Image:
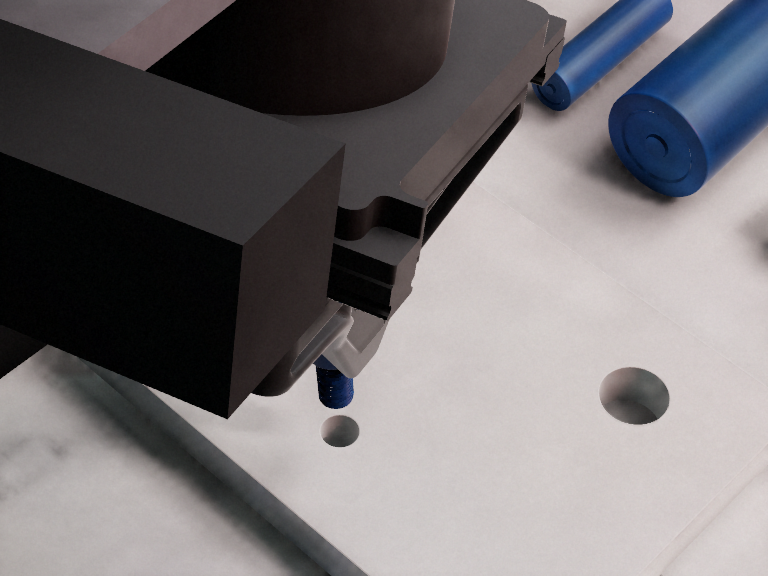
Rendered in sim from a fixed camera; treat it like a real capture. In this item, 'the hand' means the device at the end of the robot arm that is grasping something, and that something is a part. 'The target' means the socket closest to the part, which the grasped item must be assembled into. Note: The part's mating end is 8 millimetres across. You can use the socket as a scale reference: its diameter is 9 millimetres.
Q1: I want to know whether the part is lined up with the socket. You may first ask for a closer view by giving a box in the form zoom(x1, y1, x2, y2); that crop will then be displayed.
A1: zoom(270, 350, 410, 490)
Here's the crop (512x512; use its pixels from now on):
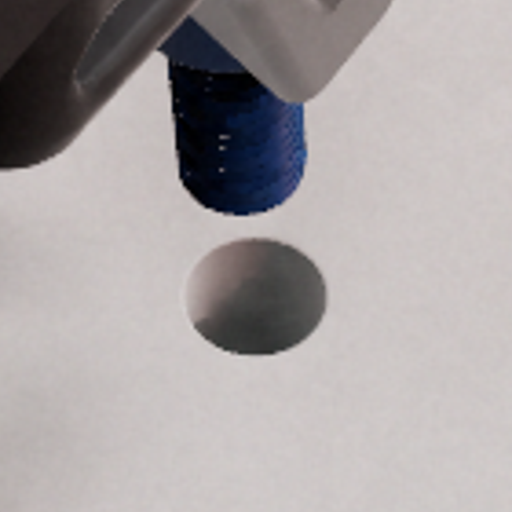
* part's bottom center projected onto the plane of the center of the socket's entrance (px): x=242, y=317
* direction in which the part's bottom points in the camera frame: [0.02, 0.58, 0.81]

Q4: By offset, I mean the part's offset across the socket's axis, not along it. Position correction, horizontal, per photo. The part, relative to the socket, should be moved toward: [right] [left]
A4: Right

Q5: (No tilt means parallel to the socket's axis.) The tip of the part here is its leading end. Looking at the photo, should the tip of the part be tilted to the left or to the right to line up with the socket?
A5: To the left.

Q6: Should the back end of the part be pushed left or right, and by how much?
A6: Right, 3°
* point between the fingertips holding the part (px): x=234, y=16
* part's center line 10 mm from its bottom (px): x=235, y=79

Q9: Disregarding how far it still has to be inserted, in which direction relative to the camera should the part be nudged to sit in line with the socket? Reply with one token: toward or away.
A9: away

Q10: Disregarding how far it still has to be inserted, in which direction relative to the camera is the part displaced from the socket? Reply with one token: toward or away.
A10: toward
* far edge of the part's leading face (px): x=243, y=111
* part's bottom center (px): x=242, y=167
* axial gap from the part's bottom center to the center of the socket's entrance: 16 mm
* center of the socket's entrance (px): x=254, y=296

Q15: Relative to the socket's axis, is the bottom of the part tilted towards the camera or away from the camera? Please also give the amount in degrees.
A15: 3 degrees away
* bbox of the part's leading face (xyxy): [178, 113, 306, 221]
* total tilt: 4 degrees
